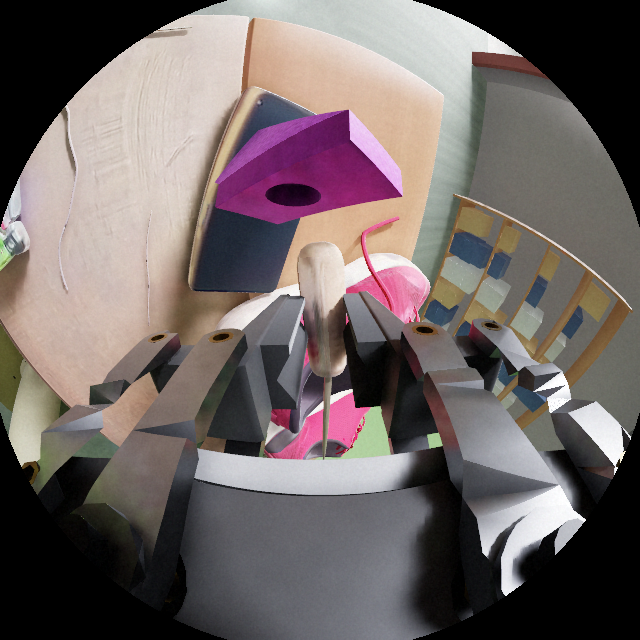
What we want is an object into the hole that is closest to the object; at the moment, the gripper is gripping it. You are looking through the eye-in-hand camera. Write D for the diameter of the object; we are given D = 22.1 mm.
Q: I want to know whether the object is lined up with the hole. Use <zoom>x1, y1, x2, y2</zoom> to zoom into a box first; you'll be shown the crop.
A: <zoom>170, 150, 450, 430</zoom>
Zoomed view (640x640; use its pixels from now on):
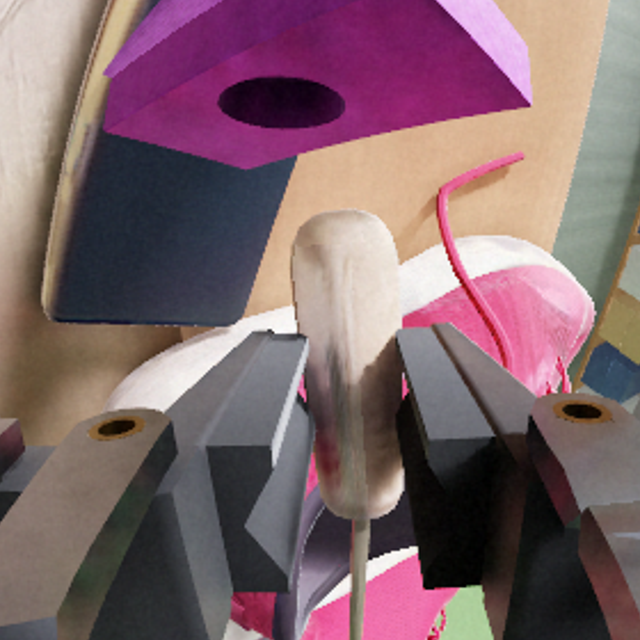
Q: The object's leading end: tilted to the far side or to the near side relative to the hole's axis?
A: Near side
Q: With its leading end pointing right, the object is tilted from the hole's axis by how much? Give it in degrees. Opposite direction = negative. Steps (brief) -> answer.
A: Leading end at (339, 210)
50 mm back along its center line: (357, 435)
If it were straight, that would be at (331, 456)
The difference has a component of 30.9 px right
At about 4.61 px/mm, that's 30.9 / 4.61 = 6.7 mm
Its tail end leans asin(6.7 / 50) = 8° that way, so its leading end points left
Answer: -8
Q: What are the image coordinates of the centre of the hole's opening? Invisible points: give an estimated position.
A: (281, 105)
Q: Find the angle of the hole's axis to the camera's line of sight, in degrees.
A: 65°
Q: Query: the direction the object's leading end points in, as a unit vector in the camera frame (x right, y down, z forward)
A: [-0.08, -0.93, -0.35]
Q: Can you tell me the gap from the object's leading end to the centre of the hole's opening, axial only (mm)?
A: 24.7 mm
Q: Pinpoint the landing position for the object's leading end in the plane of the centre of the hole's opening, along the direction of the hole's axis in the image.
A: (343, 101)
